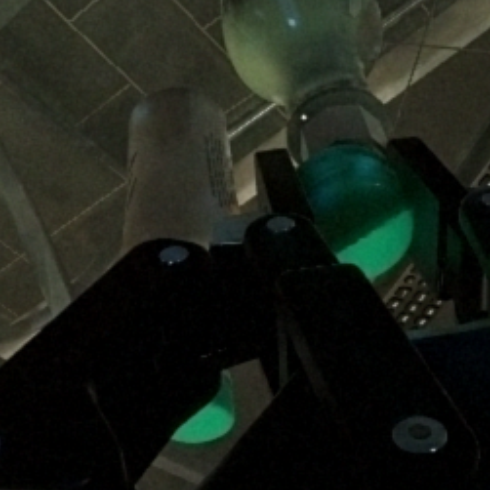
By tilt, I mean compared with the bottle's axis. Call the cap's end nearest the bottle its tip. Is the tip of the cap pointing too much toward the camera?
No
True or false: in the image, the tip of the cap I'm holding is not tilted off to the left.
False
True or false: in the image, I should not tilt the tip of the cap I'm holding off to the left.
True
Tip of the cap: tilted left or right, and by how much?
Left by 4°
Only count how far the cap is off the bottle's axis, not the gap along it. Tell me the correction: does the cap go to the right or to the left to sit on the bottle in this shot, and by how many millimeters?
To the right, 4 millimeters
